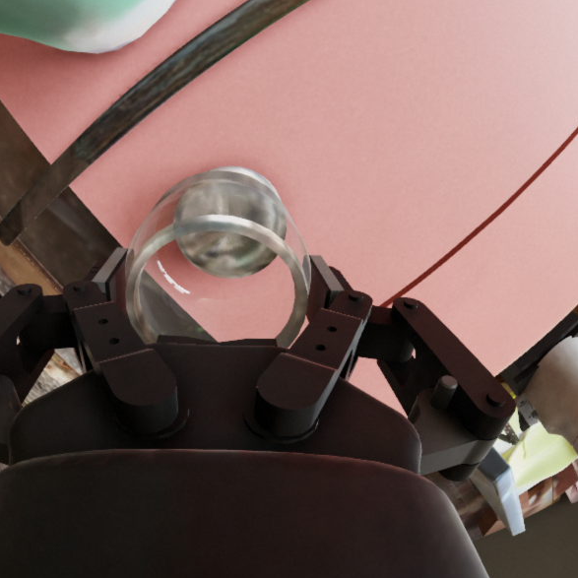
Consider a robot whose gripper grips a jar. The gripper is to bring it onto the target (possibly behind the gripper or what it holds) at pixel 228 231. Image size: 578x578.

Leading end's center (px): (220, 242)
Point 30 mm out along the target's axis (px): (224, 251)
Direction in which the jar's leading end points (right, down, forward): [-0.01, -0.31, 0.95]
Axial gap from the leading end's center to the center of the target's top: 29.5 mm
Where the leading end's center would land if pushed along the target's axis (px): (224, 223)
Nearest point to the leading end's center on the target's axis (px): (224, 251)
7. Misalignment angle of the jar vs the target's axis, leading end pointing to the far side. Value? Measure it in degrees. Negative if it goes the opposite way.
1
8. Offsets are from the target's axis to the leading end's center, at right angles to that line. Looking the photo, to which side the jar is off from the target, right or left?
Left
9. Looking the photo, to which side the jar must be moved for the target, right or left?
Right
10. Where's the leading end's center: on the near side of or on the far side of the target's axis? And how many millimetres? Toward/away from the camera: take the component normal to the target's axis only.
Near side, 4.1 mm
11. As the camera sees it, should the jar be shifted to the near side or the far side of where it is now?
the far side
